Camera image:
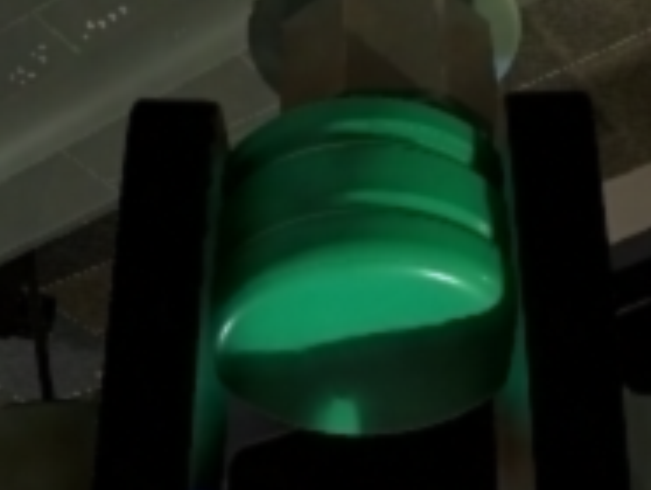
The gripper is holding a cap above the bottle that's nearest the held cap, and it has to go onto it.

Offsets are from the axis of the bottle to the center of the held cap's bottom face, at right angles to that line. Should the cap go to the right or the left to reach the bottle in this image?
The right
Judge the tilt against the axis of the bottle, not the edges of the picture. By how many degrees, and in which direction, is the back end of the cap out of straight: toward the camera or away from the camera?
5°, toward the camera
